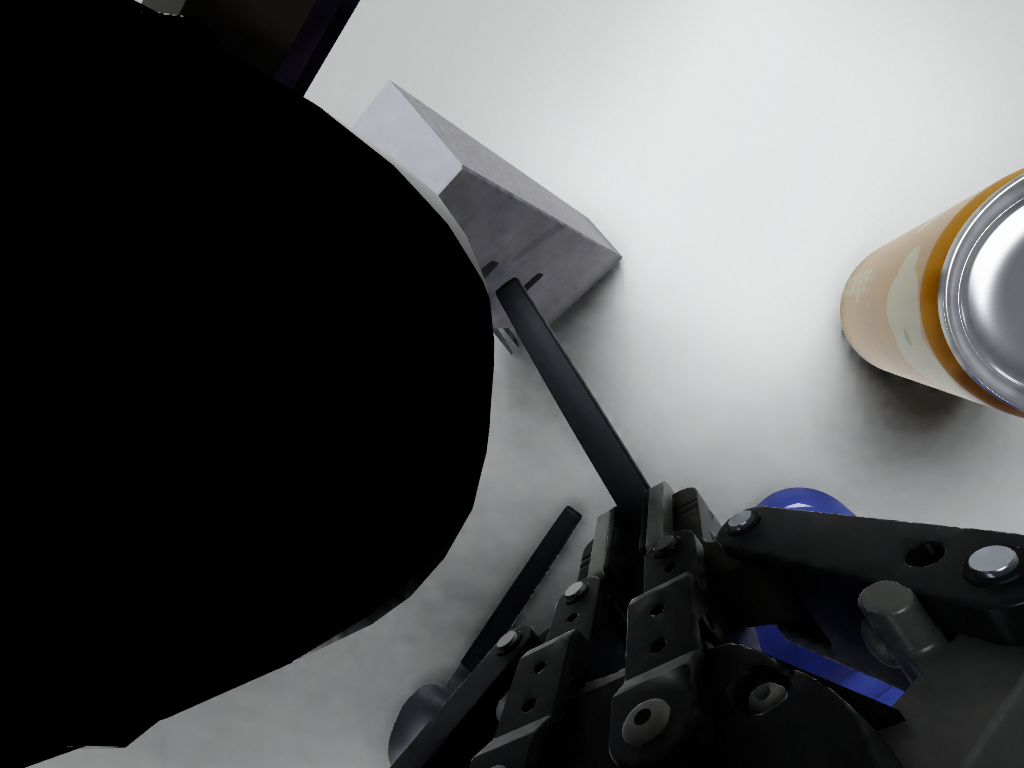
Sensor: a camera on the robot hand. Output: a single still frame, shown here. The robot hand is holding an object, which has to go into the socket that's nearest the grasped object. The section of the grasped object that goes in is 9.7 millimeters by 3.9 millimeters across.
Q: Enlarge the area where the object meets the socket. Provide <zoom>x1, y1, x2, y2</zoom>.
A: <zoom>450, 220, 610, 380</zoom>
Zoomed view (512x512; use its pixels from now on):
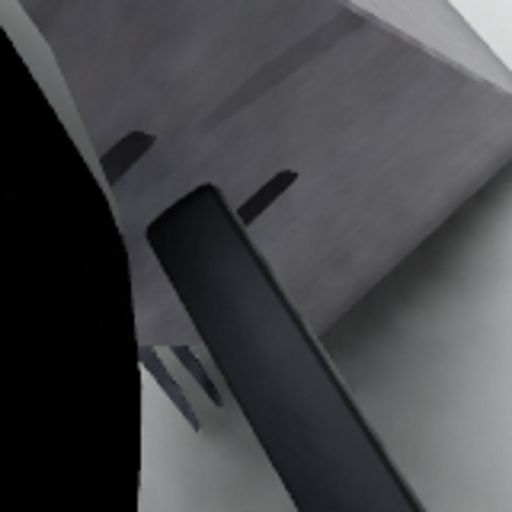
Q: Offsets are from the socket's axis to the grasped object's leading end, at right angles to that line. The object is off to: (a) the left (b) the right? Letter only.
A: b
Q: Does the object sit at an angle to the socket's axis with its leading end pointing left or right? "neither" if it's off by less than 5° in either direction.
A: Right
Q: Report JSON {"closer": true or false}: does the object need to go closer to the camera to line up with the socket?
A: {"closer": true}
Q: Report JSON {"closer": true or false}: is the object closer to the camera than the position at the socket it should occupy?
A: {"closer": false}
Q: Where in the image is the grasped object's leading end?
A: [176, 202]
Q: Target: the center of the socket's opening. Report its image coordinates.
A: [93, 184]
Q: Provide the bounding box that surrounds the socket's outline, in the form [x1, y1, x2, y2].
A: [34, 131, 155, 236]
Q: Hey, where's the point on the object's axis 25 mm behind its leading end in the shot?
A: [305, 419]
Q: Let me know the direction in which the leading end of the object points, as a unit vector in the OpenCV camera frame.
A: [-0.49, -0.85, 0.17]
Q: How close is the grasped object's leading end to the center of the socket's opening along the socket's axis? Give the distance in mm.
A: 5.5 mm
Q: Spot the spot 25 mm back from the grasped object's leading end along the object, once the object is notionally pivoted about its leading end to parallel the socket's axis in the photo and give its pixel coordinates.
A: [339, 397]
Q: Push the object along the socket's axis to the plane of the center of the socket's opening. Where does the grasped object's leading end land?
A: [142, 161]
